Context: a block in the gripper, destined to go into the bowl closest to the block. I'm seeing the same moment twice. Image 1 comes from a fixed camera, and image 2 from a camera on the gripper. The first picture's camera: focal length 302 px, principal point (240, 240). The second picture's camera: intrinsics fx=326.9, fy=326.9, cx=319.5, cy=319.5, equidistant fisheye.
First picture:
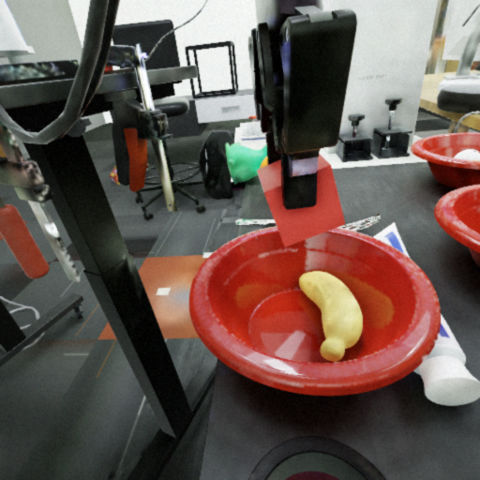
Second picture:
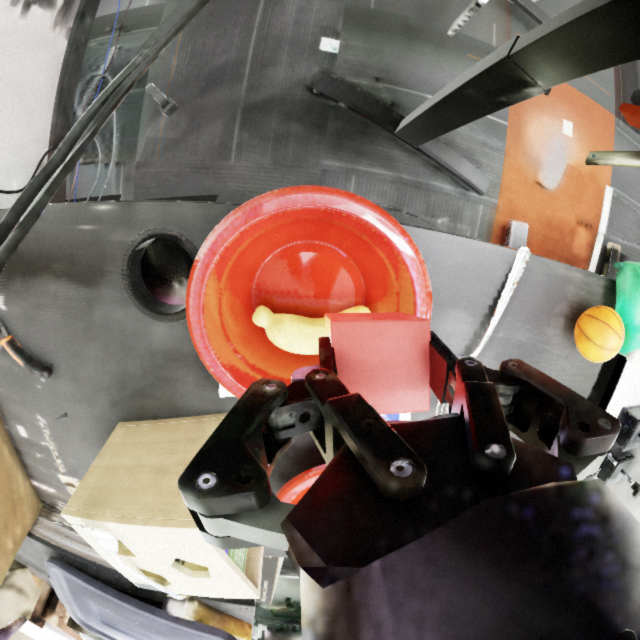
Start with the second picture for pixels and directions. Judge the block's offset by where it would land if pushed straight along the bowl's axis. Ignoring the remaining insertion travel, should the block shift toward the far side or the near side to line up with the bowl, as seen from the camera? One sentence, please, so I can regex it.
It should shift toward the near side.
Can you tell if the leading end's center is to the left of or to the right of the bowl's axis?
Right
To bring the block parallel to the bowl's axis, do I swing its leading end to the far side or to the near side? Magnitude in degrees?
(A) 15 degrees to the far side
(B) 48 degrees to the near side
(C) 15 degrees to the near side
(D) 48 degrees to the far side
C
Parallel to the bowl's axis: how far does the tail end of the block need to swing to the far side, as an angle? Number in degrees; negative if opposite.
15
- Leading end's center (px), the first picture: (306, 221)
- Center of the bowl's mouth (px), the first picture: (306, 277)
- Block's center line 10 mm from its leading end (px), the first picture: (303, 210)
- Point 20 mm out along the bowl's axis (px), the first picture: (306, 255)
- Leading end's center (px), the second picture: (365, 350)
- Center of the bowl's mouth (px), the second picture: (309, 320)
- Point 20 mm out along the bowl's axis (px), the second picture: (310, 332)
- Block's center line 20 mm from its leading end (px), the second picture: (371, 357)
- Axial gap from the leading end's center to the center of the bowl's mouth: 30 mm
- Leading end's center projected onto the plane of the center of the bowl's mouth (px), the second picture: (358, 331)
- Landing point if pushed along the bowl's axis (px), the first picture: (306, 251)
